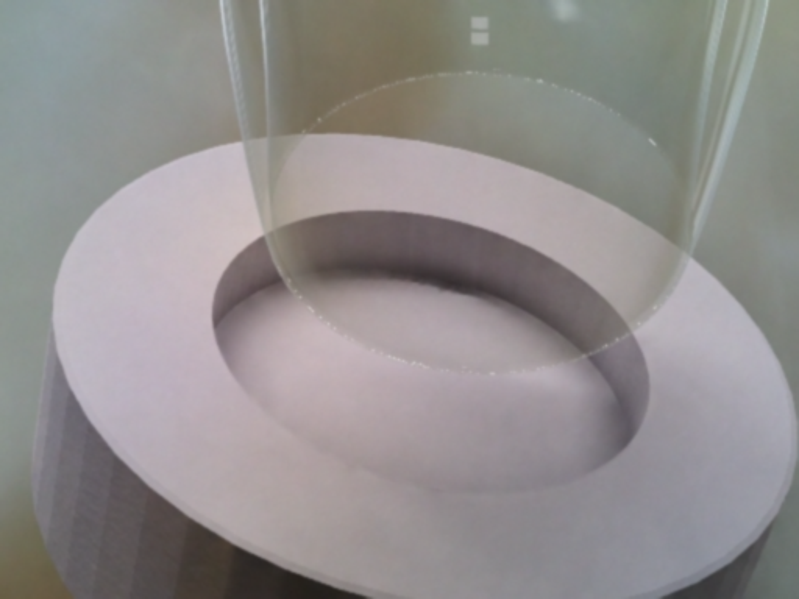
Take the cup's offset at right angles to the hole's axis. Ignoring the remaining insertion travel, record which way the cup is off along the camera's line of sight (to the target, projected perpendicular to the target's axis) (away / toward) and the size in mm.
Toward, 8.0 mm

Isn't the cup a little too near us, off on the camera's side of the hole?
Yes

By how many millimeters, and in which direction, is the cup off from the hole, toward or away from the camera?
8.0 mm toward the camera

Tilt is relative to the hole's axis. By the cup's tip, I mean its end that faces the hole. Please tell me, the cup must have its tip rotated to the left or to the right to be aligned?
To the left.

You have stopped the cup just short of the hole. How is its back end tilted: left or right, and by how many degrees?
Left, 9°

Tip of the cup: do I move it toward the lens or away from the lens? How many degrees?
Toward the lens, 13°

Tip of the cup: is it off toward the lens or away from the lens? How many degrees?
Away from the lens, 13°

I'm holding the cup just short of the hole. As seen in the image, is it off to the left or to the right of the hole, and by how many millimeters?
To the right, 1.7 mm

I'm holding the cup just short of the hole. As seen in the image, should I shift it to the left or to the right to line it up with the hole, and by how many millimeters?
To the left, 1.7 mm

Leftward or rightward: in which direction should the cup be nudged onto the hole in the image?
Leftward
